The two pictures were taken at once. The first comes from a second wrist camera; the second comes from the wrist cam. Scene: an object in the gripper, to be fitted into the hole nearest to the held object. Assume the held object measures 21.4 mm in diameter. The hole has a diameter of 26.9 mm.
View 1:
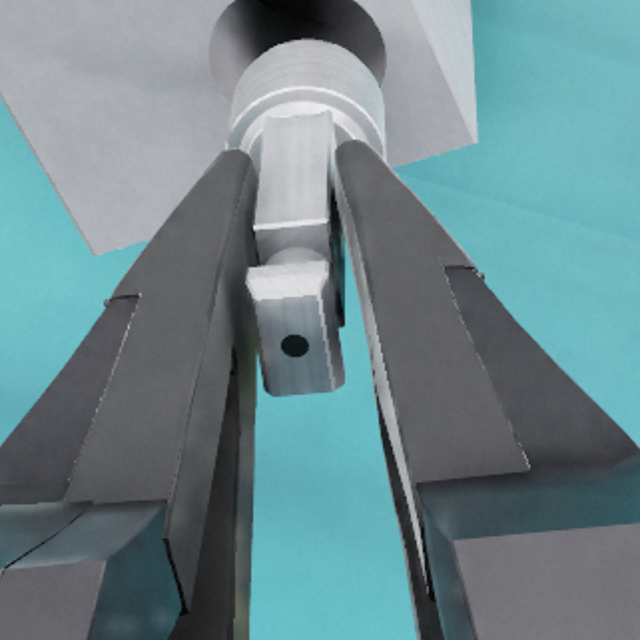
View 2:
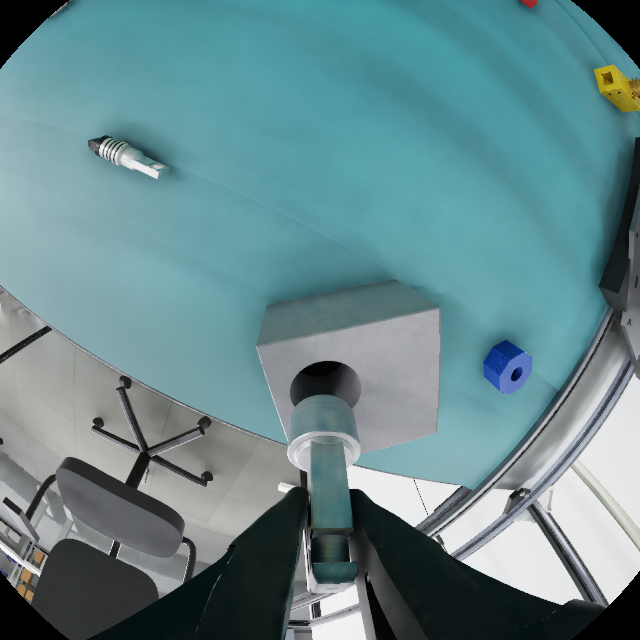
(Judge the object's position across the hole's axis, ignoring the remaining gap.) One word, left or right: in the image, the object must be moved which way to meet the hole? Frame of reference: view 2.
right

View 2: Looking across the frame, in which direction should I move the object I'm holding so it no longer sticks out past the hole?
To the right.

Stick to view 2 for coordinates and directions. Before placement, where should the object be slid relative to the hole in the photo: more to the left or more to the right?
It should be slid more to the right.

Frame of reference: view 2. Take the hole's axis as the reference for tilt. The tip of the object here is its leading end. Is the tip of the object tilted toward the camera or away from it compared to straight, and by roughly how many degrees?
Toward the camera, 4°

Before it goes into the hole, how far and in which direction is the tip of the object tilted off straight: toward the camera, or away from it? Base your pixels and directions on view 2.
4° toward the camera

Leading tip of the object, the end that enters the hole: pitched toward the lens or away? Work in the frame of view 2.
Toward the lens

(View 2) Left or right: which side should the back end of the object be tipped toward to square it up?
Right
